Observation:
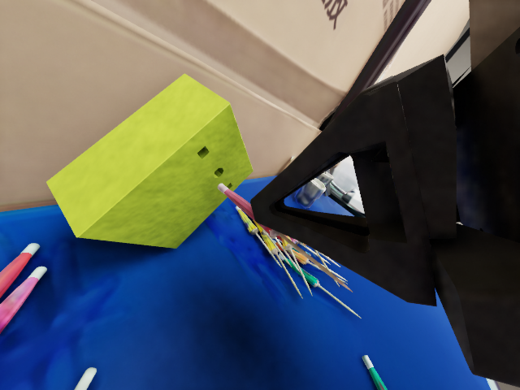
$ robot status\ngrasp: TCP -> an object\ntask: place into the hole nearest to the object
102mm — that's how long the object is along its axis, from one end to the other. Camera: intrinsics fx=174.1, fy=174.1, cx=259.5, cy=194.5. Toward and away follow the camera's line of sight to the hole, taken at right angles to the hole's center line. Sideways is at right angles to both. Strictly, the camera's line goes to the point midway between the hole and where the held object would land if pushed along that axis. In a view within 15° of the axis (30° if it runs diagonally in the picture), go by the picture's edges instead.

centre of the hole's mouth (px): [218, 172]
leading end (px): [219, 185]
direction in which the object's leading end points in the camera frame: [-0.75, -0.55, 0.38]
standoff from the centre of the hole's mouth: 10.2 mm
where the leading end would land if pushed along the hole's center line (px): [210, 177]

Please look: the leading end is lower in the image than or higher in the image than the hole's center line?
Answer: lower

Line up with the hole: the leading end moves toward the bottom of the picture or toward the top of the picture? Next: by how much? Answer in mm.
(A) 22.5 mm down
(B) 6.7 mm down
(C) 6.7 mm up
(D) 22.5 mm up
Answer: C

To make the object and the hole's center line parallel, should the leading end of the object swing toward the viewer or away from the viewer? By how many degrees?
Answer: toward, 3.3 degrees

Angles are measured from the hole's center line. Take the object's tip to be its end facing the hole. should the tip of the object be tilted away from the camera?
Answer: no

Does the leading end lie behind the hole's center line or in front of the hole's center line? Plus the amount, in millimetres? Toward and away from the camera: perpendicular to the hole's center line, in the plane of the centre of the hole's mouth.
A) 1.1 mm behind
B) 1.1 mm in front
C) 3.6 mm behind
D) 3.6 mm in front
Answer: D
